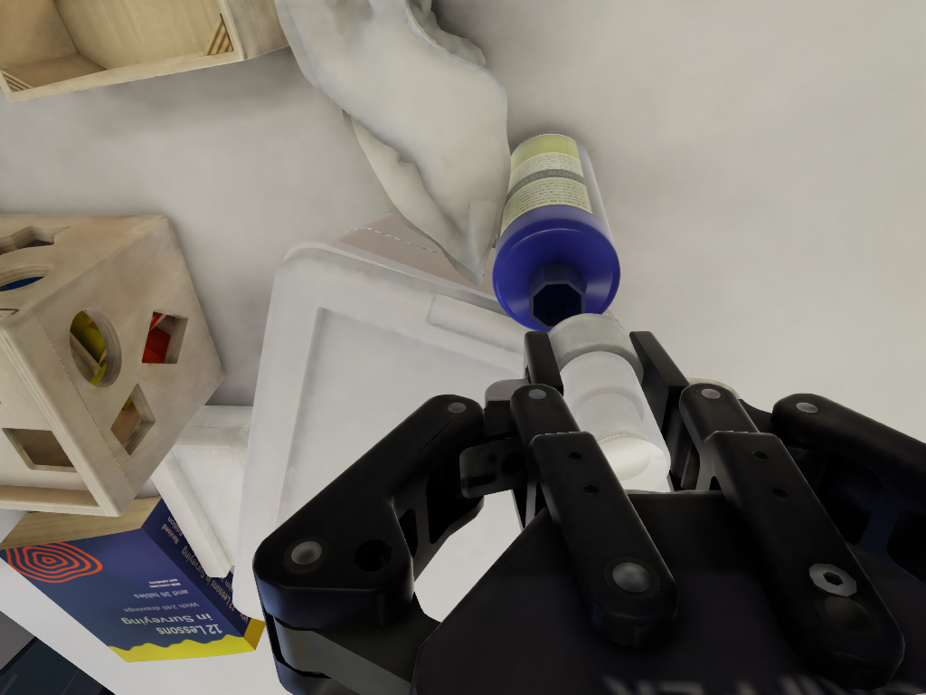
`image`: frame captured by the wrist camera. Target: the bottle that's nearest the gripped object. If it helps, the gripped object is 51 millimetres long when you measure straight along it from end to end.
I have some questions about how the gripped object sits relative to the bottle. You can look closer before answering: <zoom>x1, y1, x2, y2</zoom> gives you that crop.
<zoom>340, 160, 710, 530</zoom>
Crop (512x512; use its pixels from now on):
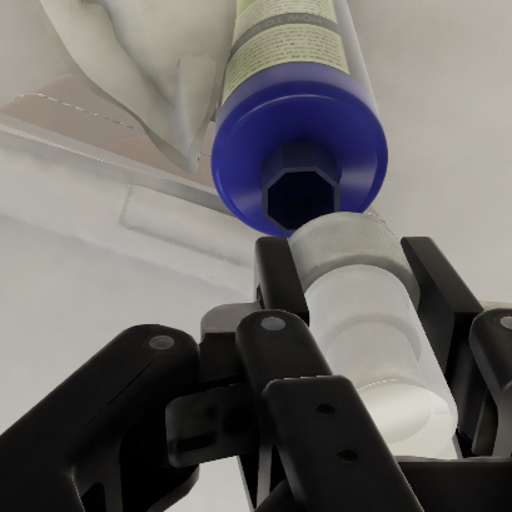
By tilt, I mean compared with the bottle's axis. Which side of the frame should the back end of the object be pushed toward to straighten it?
Left
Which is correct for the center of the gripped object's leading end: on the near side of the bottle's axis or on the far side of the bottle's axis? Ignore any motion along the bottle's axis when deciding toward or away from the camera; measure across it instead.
near side
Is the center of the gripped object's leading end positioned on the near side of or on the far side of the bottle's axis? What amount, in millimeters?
near side, 4.1 mm
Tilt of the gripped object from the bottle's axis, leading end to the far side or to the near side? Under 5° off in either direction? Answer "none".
none
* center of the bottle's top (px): [300, 201]
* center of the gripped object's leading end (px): [339, 267]
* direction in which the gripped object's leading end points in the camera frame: [0.02, -0.51, 0.86]
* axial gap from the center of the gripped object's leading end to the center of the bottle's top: 37.5 mm
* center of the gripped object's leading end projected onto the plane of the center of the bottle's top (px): [328, 184]
